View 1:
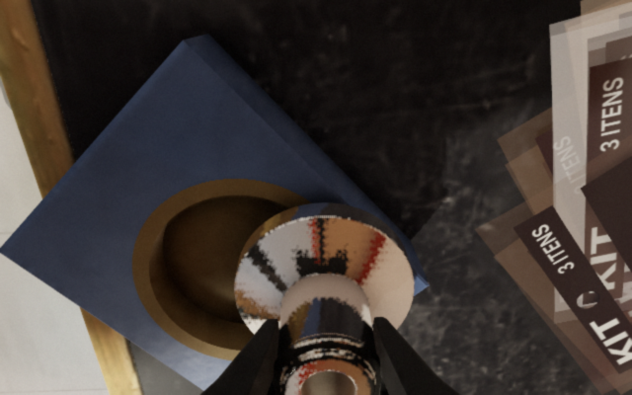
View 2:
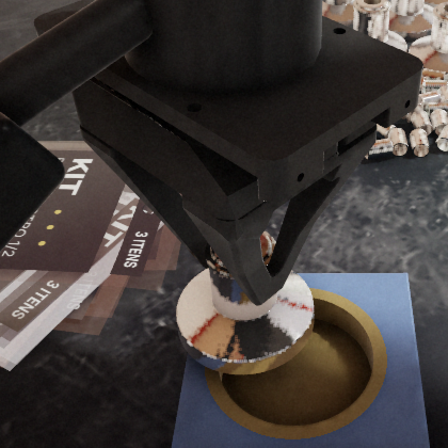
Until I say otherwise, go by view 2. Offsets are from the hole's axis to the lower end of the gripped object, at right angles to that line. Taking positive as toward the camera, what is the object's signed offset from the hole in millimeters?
-19 mm
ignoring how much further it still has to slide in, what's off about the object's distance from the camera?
it's too far
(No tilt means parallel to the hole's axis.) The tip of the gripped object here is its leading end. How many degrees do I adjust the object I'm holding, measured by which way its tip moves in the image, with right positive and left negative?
2°
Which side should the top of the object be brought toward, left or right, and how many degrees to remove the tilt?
Left, 2°
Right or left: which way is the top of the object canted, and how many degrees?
Right, 2 degrees
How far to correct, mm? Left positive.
-19 mm
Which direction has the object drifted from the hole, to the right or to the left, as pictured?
It has drifted to the left.
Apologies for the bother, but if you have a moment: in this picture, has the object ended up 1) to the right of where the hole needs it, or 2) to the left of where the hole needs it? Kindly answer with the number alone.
2
